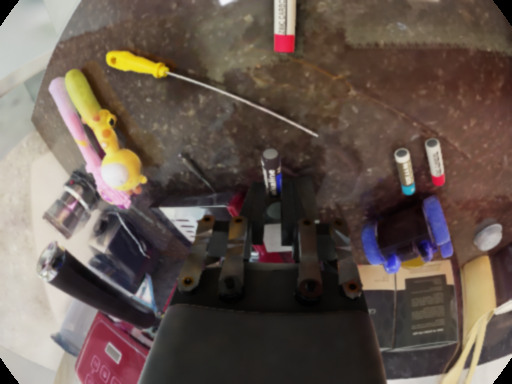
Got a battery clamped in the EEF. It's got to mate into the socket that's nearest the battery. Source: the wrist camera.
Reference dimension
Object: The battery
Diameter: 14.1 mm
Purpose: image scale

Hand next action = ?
Swing the battery's rear end 3° left and 11° to the far side, pivoting on its leading end. Move the battery 12.0 mm to the near side. Then push it straight in.
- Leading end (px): (274, 193)
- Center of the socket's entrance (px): (278, 210)
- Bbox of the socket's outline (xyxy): [267, 202, 288, 218]
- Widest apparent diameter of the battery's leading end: 15 px
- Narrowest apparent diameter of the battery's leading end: 12 px
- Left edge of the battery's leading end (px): (267, 194)
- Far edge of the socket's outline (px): (276, 202)
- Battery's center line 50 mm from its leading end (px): (270, 153)
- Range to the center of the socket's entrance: 18.9 cm
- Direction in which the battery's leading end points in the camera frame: [0.13, 0.57, 0.81]
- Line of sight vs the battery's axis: 34°
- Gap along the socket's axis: 10.2 mm
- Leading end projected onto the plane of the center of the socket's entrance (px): (276, 200)
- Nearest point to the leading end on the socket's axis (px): (276, 202)
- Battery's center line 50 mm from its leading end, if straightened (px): (265, 146)
